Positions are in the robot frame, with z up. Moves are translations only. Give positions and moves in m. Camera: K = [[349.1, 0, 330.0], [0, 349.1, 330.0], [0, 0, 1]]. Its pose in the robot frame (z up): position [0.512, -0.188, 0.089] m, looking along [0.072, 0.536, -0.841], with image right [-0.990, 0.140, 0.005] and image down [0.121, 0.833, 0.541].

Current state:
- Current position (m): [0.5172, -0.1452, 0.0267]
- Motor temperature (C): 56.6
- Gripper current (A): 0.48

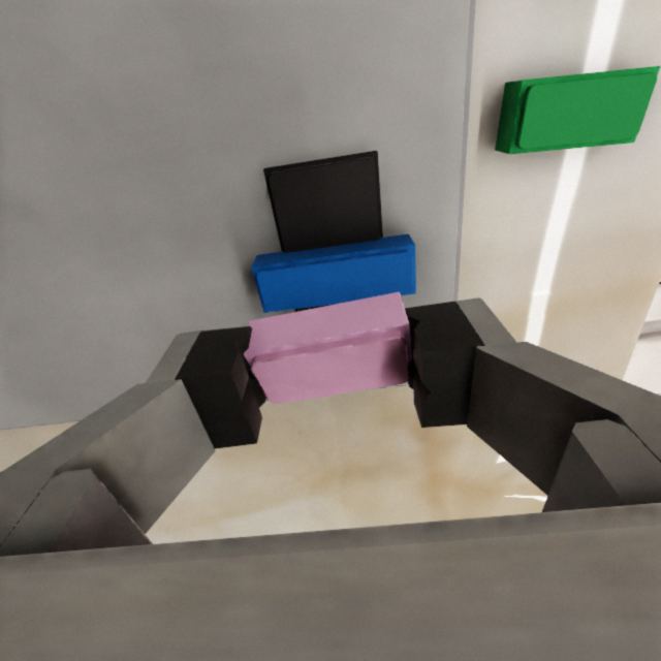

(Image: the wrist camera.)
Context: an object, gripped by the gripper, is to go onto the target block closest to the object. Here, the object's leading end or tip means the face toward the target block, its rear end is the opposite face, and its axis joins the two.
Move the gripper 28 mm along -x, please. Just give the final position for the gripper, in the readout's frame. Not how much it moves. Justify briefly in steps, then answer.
Now at [0.5172, -0.1452, 0.0267]
Move by [-0.0280, 0.0000, 0.0000]
x: 0.5172 - 0.0280 = 0.4892
y: -0.1452 + 0.0000 = -0.1452
z: 0.0267 + 0.0000 = 0.0267
=> [0.4892, -0.1452, 0.0267]
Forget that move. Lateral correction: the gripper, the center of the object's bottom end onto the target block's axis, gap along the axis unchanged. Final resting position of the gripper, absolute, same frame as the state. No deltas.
[0.5158, -0.1431, 0.0267]
